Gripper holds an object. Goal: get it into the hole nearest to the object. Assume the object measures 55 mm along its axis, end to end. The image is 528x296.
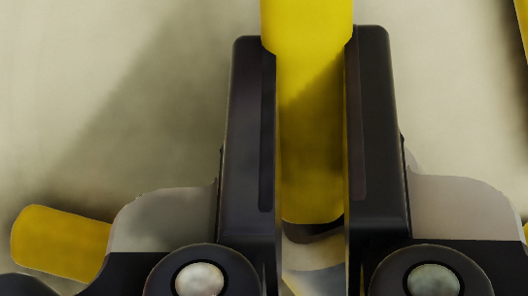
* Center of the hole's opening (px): (335, 200)
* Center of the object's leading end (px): (309, 213)
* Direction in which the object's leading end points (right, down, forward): [0.06, 0.80, 0.60]
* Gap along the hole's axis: 1.7 mm
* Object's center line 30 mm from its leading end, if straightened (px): (211, 75)
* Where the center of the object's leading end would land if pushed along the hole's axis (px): (314, 220)
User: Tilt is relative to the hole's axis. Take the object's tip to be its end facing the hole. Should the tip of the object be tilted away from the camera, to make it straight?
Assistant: No
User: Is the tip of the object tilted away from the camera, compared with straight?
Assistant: Yes
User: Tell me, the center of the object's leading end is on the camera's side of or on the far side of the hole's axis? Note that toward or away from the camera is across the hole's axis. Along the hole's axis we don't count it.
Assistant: Camera's side
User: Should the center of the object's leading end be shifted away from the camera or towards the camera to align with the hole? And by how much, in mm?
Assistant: Away, 1.2 mm
